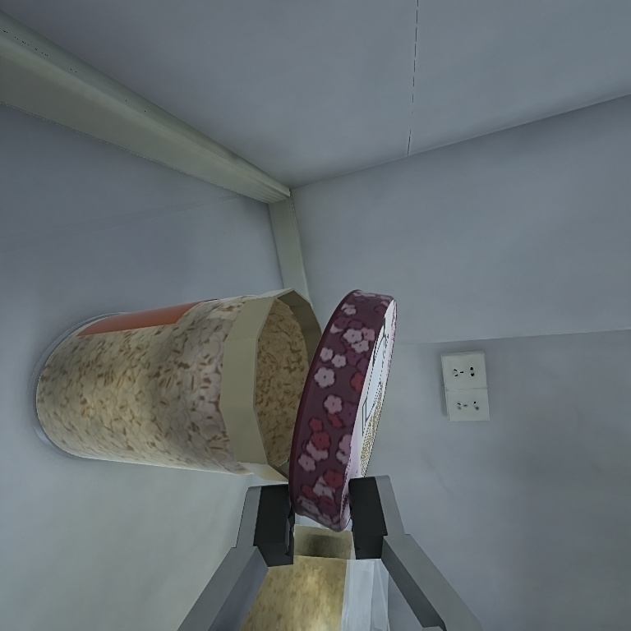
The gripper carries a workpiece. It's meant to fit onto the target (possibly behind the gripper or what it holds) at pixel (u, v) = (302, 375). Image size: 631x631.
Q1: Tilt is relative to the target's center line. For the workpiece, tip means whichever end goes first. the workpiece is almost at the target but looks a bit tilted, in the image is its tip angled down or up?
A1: its tip is angled up.
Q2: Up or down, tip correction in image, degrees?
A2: Down 17°
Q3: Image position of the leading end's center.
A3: (339, 391)
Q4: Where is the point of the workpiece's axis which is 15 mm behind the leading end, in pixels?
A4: (368, 400)
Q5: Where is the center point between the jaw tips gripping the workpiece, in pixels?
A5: (319, 485)
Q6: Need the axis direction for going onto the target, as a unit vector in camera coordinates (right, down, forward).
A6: [-0.94, 0.11, 0.32]
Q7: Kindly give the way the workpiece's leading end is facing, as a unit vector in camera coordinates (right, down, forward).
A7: [-0.91, -0.18, 0.38]
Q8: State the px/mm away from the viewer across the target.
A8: 0.7
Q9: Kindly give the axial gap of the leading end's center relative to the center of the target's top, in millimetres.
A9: 19.8 mm
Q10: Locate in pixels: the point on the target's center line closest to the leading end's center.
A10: (338, 374)
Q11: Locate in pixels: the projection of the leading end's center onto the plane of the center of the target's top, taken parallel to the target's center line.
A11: (302, 392)
